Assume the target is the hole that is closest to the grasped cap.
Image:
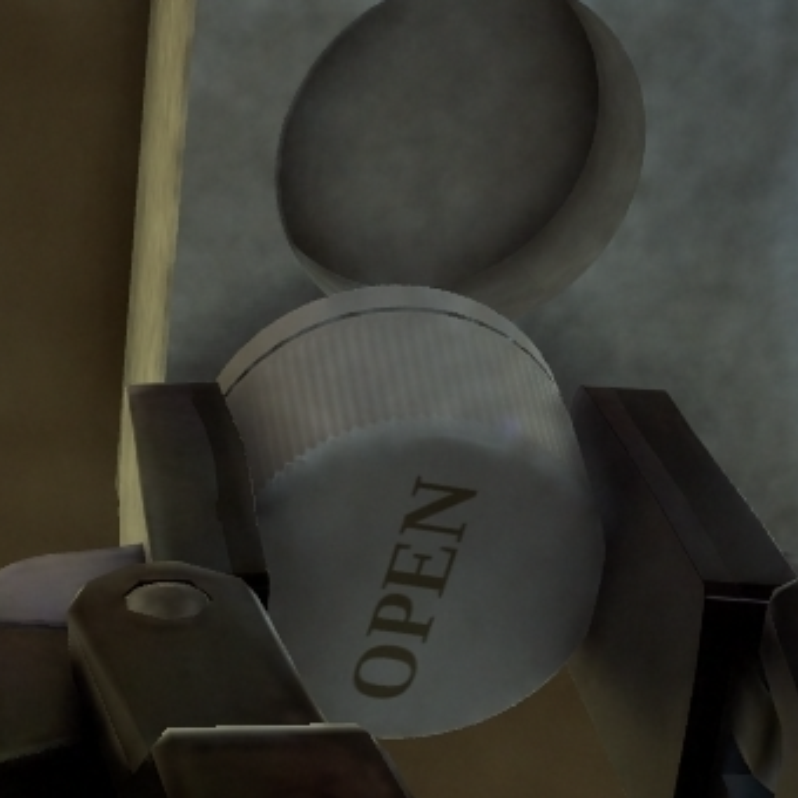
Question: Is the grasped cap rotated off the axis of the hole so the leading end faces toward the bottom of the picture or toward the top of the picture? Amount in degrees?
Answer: 7° up
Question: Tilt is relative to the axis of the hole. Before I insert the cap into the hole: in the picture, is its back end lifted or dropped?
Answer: Dropped
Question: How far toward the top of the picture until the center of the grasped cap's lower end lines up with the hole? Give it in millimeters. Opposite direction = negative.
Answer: +21.2
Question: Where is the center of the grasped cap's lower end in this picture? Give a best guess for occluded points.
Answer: [375, 451]
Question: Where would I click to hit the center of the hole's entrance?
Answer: [460, 161]
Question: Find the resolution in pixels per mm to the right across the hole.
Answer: 11.5
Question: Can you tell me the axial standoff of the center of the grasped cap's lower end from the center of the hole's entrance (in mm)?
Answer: 13.7
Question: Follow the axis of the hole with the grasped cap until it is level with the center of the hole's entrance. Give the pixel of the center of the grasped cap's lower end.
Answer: [342, 391]
